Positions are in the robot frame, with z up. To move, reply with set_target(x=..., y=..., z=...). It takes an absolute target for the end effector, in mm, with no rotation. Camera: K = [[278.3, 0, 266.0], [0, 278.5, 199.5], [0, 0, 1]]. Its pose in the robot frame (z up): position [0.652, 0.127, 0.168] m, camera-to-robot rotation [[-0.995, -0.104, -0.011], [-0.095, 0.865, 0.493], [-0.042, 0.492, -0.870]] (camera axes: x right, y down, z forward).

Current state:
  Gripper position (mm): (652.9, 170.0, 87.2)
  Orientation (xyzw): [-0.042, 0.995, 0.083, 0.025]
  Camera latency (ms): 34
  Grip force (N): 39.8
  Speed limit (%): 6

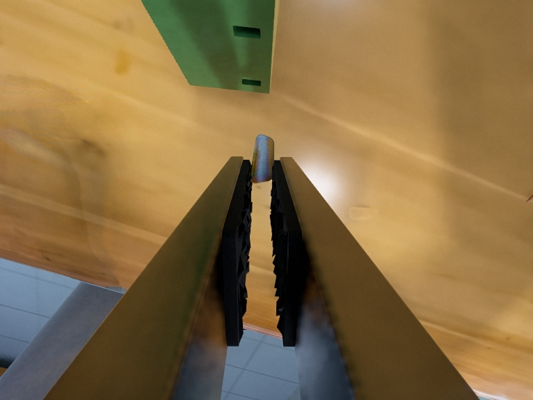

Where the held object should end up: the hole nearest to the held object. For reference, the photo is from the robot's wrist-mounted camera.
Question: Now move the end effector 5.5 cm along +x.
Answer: set_target(x=707.9, y=170.0, z=87.2)

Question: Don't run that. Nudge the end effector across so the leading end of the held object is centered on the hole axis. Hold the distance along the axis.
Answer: set_target(x=661.9, y=169.7, z=87.7)
